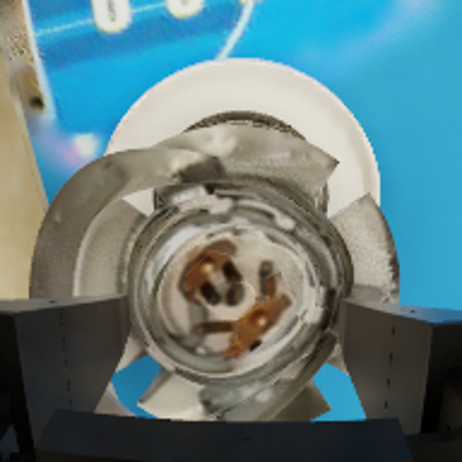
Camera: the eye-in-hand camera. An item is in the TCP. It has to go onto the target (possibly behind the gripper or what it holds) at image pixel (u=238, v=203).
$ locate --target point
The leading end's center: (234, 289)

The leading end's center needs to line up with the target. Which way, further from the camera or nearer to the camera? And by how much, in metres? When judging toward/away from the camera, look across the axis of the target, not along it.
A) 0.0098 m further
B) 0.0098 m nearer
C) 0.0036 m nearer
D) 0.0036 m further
B
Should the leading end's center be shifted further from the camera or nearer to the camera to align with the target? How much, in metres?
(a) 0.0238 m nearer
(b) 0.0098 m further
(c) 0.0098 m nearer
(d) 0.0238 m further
c
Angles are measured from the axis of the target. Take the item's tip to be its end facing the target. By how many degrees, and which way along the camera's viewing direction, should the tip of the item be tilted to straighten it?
13° toward the camera
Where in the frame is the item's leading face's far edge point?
(229, 434)
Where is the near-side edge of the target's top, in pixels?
(245, 60)
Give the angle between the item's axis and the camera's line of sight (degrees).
15
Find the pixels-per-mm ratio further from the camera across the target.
2.5
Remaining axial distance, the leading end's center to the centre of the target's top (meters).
Hard to tell from this far: about 0.0420 to 0.0670 m. A closer look would help.
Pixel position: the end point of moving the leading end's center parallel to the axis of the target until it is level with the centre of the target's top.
(237, 227)
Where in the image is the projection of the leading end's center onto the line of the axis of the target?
(236, 260)
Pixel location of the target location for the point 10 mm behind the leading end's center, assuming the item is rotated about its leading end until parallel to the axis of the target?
(234, 305)
